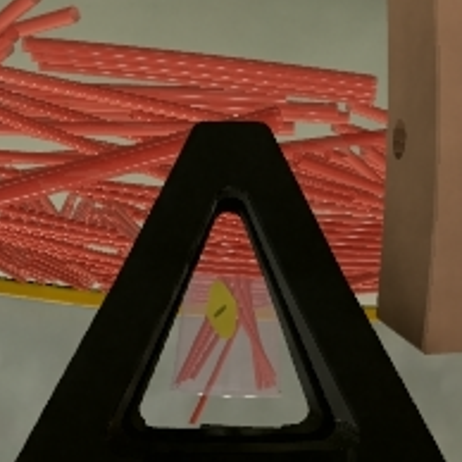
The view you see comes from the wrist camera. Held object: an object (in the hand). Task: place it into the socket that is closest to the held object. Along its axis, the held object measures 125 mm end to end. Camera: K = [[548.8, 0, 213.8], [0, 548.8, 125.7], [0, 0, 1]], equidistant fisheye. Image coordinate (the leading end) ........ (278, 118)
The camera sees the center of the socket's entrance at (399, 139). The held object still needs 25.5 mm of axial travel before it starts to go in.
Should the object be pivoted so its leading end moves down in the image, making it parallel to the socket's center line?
yes

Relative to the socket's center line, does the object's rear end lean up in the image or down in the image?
down

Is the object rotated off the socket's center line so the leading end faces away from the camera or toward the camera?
away

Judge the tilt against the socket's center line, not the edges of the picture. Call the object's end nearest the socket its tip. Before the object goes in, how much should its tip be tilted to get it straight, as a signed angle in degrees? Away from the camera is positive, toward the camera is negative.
-9°

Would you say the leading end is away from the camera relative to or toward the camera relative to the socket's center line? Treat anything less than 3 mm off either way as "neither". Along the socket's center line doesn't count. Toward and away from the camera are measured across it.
neither

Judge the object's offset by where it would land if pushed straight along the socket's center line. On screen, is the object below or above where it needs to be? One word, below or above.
above

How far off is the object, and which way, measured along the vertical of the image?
3 mm toward the top
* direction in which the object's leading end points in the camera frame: [0.96, -0.26, 0.13]
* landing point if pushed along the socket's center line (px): (397, 126)
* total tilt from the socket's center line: 21°
